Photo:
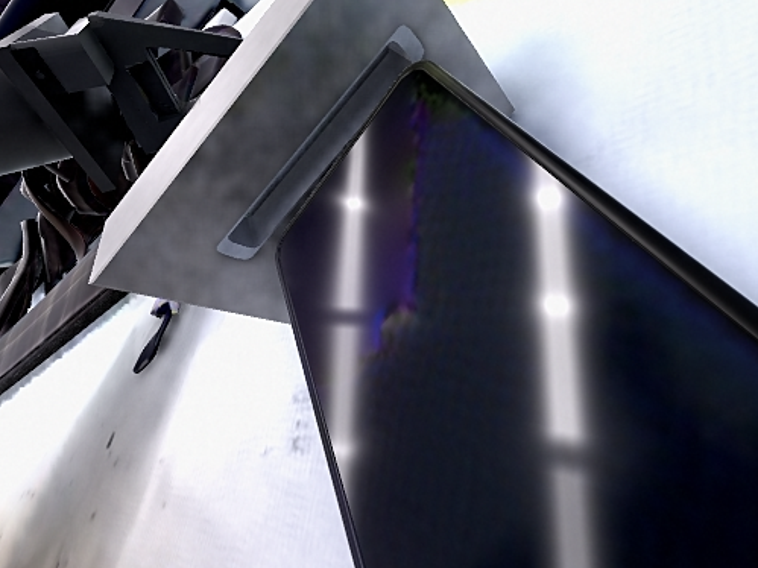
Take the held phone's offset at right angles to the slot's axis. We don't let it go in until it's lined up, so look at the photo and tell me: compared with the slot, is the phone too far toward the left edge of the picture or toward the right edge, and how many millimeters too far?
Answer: Toward the right edge, 5.9 mm

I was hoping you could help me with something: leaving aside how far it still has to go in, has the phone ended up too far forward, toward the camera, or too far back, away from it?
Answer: back

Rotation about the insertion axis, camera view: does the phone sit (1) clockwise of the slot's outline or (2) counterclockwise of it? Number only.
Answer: 2

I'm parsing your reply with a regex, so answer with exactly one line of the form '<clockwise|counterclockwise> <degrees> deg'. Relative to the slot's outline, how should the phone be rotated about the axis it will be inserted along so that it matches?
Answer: clockwise 6 deg

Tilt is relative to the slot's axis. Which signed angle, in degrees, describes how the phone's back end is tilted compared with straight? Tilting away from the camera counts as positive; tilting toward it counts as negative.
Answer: +4°
